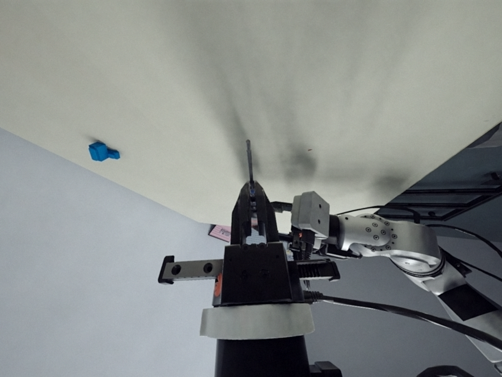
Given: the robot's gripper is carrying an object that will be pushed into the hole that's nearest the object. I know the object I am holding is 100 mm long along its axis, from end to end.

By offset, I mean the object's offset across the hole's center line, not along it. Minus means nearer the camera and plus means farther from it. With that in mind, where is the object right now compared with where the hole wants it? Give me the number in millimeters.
+4.3 mm

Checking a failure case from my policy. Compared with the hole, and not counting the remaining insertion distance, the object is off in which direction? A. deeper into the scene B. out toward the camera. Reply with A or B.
A

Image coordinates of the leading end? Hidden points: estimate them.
(252, 194)

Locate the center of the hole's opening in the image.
(253, 198)

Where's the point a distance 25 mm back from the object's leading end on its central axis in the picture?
(252, 186)

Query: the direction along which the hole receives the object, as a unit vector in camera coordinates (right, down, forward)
[0.05, 0.39, 0.92]

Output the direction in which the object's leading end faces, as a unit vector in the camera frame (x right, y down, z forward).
[0.04, 0.39, 0.92]

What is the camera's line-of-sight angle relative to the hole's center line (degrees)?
19

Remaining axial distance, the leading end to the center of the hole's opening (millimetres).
Can't tell exactly from this far: roughly 0 to 18 mm. A closer look would help.

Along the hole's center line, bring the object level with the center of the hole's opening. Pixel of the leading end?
(252, 195)
